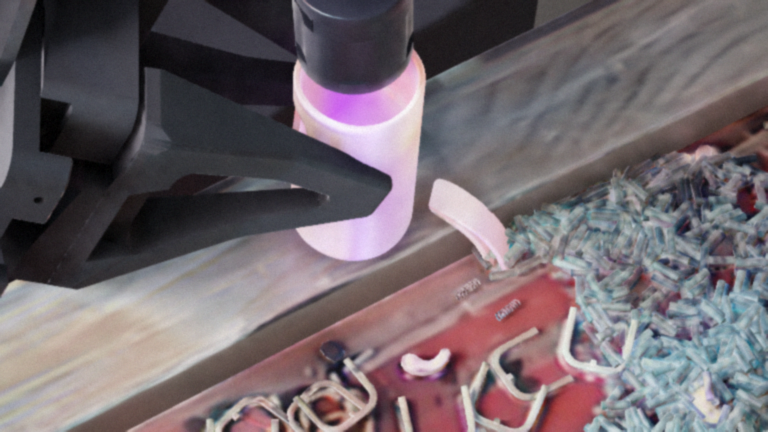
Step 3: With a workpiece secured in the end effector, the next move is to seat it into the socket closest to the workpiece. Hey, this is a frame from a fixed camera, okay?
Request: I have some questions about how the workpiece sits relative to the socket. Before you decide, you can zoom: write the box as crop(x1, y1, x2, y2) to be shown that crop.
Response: crop(260, 0, 520, 260)
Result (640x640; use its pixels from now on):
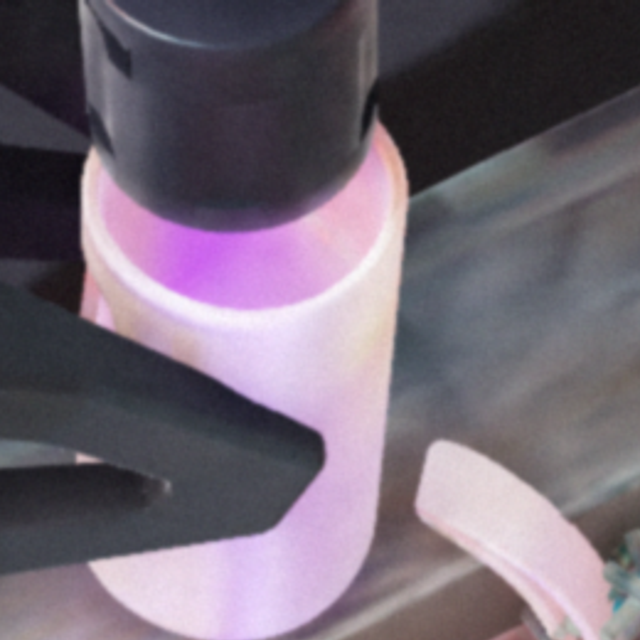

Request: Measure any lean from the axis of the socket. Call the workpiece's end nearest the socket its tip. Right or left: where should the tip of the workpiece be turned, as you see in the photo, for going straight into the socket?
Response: left

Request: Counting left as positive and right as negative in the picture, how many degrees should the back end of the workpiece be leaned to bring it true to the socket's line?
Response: -3°
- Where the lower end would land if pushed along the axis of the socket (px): [230, 168]
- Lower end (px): [233, 116]

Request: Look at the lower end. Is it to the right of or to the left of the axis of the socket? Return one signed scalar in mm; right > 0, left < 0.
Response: -2
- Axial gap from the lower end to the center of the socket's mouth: 8 mm

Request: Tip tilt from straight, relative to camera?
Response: 3° away from the camera.

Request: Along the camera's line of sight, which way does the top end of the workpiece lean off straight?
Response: Toward the camera
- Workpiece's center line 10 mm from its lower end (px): [230, 57]
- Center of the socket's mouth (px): [245, 187]
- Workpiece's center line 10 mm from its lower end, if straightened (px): [236, 52]
